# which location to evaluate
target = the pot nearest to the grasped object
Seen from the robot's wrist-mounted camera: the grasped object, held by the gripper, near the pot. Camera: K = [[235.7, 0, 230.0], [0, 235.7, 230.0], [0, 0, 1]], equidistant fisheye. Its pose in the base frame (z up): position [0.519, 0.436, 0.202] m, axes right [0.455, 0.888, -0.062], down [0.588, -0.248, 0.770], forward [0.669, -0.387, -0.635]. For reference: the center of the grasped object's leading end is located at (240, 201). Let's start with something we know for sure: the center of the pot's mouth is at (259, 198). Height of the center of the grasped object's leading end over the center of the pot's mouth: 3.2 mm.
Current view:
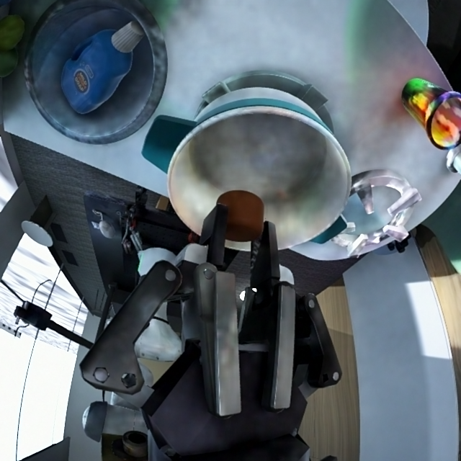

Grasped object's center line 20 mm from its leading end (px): (237, 229)
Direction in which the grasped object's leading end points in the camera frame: [0.11, -0.90, 0.41]
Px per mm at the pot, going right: 1.5
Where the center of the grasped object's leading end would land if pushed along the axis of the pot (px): (240, 197)
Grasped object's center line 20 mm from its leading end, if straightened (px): (239, 224)
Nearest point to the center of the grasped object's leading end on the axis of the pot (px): (259, 202)
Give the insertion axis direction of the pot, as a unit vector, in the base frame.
[0.00, 0.00, -1.00]
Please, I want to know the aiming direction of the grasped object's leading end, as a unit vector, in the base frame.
[-0.20, 0.17, -0.97]
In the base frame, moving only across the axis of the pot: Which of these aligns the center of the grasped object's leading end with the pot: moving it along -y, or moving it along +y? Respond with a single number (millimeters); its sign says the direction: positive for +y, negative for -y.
+11.0
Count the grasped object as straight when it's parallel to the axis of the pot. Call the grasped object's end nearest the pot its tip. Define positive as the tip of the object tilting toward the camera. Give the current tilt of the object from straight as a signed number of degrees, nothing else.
14.6
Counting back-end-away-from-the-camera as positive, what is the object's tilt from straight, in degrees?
14.6 degrees
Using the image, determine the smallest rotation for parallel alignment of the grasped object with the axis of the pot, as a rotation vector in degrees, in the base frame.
[-10, -12, 0]
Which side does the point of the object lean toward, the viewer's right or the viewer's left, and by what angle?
The viewer's right, 4.0°
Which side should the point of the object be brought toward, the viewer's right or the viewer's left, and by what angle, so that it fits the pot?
The viewer's left, 4.0°
